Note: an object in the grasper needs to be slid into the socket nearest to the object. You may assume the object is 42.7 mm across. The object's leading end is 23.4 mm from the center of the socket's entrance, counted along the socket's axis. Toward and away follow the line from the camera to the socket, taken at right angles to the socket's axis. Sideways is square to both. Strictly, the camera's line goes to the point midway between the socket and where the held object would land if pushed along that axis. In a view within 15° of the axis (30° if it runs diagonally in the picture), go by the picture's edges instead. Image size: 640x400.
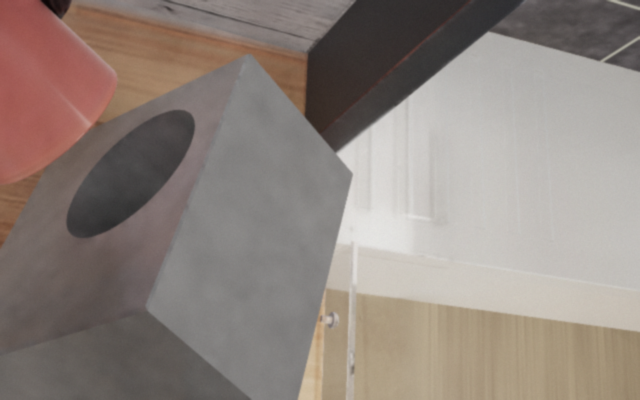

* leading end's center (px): [52, 124]
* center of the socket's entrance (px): [129, 171]

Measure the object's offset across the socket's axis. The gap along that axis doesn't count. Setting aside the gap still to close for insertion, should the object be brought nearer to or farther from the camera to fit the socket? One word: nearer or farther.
nearer

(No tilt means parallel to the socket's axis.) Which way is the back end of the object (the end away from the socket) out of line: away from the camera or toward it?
Toward it

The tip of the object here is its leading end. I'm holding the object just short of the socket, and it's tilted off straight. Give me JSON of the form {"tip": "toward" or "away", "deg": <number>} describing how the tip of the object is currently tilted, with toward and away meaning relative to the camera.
{"tip": "away", "deg": 2}
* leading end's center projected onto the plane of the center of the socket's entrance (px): [114, 182]

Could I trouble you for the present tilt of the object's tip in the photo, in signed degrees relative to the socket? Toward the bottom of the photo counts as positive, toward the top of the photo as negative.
+3°

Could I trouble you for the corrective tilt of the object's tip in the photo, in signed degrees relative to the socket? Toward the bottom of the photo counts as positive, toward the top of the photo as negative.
-3°
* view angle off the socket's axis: 68°
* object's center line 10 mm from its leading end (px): [26, 97]
